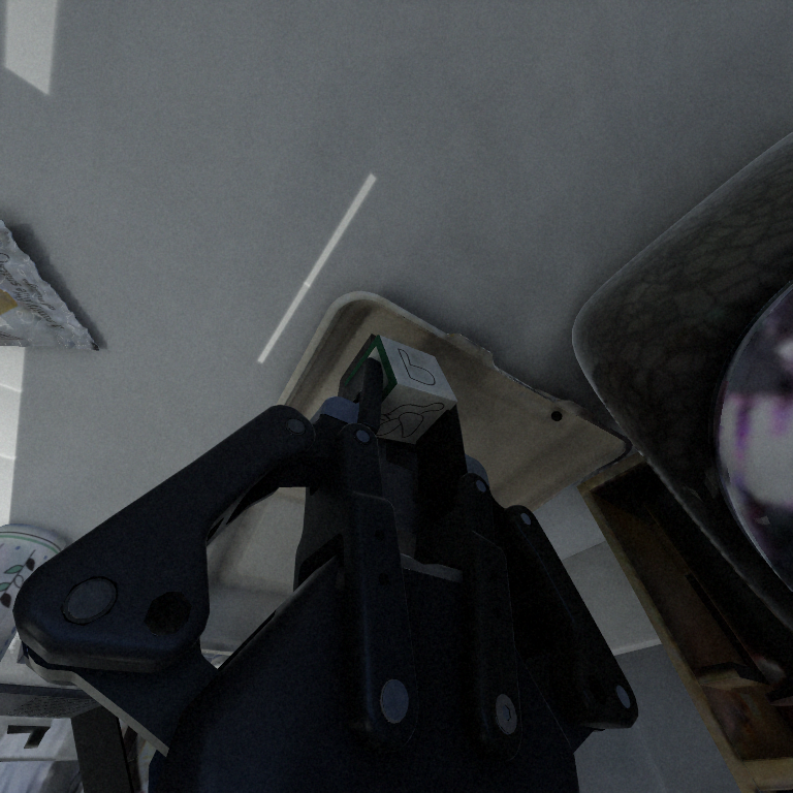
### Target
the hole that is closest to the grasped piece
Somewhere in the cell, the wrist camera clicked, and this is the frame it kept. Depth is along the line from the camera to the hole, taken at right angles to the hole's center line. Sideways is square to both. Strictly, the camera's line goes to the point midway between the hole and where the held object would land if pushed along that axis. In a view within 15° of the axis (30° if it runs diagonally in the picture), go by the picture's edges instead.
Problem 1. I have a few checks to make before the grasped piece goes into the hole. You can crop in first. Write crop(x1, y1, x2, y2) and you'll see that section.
crop(200, 320, 470, 590)
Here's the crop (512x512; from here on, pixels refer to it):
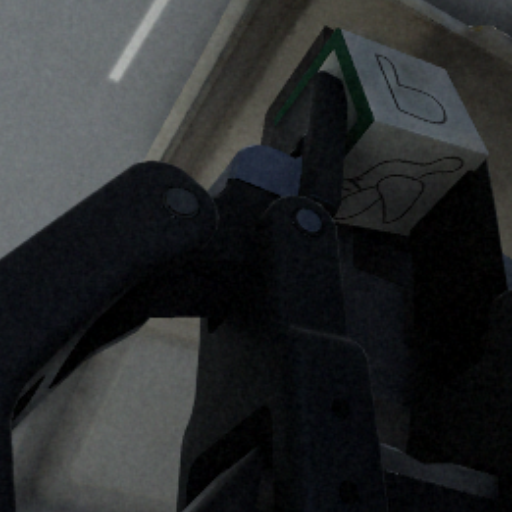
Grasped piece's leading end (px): [341, 178]
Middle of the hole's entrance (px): [409, 240]
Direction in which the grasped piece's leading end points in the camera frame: [-0.54, 0.67, 0.52]
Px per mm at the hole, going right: 4.1
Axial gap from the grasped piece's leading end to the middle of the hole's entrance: 3.5 mm
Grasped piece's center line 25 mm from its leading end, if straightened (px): [401, 106]
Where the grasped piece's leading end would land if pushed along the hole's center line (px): [333, 187]
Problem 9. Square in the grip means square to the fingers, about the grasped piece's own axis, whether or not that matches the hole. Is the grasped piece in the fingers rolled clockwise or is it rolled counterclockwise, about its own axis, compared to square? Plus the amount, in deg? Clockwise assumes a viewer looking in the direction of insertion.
Counterclockwise, 16 degrees
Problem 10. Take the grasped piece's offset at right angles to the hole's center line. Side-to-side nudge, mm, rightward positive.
22.0 mm
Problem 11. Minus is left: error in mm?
-22.0 mm
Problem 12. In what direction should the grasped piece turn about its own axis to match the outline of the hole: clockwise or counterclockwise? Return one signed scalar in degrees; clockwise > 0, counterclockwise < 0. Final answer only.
15
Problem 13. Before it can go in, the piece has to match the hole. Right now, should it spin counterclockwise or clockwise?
clockwise
